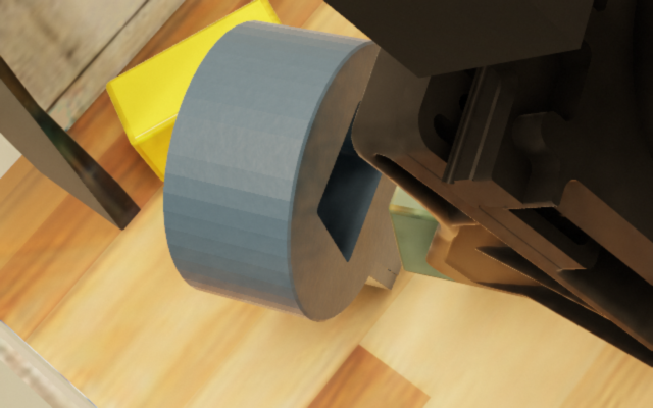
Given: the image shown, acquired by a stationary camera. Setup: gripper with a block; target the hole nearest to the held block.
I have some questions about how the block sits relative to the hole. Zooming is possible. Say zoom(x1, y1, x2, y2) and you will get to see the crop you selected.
zoom(250, 50, 510, 310)
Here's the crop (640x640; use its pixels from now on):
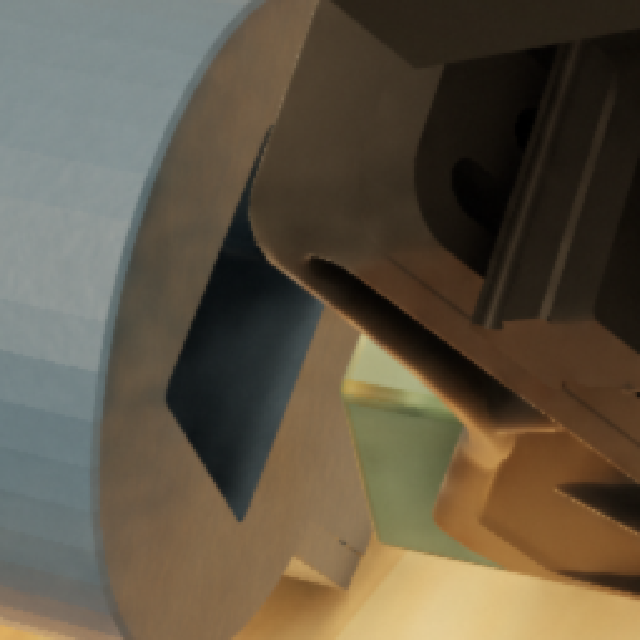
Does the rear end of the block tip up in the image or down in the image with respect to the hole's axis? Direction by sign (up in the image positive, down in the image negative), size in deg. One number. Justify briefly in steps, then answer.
Leading end at (398,356)
10 mm back along its center line: (489,374)
If it were straight, that would be at (487,375)
The difference has a component of 2.0 px up in the image
At about 9.64 px/mm, that's 2.0 / 9.64 = 0.2 mm
Its rear end leans asin(0.2 / 10) = 1° that way, so its leading end points down in the image
=> 1
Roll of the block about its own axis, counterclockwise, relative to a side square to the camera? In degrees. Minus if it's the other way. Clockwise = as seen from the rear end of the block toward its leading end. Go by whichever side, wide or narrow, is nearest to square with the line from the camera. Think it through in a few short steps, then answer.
Across its leading end, its midline runs from (352,473) to (441,244)
Square to the camera, that would run from (370,496) to (426,215)
So it's rolled about 32° clockwise
=> -32
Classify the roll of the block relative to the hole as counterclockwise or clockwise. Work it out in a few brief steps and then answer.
Across its leading end, its midline runs from (352,473) to (441,244)
Matched to the hole, that would run from (356,484) to (438,231)
So it's rolled about 9° clockwise
=> Clockwise
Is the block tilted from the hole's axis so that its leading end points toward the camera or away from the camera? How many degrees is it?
2 degrees toward
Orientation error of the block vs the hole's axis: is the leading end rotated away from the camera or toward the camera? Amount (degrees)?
2 degrees toward
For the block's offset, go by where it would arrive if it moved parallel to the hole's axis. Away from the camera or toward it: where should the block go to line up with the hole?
Away from it
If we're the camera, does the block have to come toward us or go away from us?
away from us
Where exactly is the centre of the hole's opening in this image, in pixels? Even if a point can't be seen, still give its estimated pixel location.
(256,328)
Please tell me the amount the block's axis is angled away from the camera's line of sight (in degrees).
74
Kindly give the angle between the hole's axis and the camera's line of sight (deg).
69
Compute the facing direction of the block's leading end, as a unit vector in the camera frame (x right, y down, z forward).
[-0.92, -0.19, 0.34]
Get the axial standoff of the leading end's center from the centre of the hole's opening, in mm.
17.0
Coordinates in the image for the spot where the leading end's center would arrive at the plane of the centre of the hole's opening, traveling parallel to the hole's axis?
(251,323)
